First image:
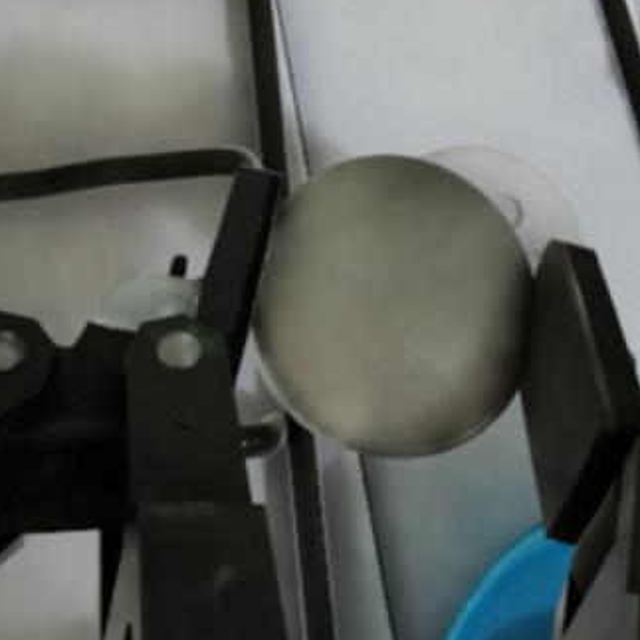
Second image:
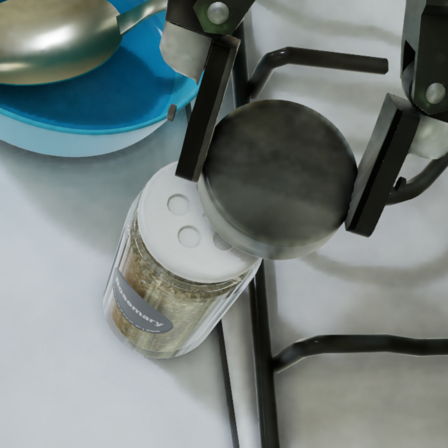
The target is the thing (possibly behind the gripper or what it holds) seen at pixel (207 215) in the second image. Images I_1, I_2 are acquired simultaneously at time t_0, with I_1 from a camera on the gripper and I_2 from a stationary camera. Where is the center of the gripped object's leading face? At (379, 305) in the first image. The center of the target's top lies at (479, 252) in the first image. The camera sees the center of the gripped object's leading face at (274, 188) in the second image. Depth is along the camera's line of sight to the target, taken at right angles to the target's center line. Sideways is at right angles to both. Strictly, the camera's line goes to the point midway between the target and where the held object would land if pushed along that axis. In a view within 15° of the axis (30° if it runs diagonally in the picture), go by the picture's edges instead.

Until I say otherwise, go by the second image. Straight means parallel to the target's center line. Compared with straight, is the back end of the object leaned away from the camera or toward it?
Toward the camera
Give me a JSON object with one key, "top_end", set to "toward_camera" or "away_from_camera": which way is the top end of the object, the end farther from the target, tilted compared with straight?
{"top_end": "toward_camera"}
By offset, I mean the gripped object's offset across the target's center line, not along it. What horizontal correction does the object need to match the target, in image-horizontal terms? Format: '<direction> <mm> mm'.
left 13 mm
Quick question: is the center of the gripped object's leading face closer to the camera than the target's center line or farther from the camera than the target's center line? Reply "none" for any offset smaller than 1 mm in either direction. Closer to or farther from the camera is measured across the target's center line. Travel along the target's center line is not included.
farther
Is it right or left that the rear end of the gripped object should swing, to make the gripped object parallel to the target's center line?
right
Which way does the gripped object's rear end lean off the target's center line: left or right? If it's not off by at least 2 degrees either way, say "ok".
left
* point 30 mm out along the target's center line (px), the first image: (521, 232)
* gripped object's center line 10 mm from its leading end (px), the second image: (280, 175)
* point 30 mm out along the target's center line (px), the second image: (230, 171)
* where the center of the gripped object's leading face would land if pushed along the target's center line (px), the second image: (268, 196)
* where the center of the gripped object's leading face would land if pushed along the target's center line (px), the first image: (375, 307)
